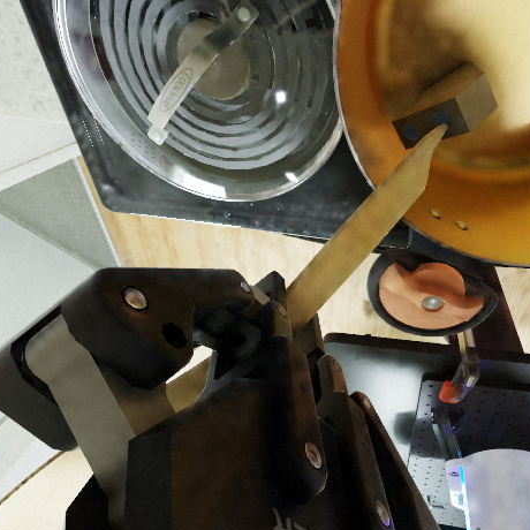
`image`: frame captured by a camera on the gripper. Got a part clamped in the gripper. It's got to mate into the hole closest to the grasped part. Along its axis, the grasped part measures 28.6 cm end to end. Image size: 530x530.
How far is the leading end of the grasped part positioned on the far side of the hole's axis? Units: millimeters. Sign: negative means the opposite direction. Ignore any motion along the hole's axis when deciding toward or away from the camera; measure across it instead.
-4.3

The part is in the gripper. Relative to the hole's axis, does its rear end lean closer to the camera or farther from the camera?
Farther

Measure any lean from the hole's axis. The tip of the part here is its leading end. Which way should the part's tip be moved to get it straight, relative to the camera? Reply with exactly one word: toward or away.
away

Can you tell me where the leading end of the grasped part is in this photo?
(444, 125)

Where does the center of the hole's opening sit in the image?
(442, 122)

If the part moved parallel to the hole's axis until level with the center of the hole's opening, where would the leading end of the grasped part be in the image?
(449, 121)
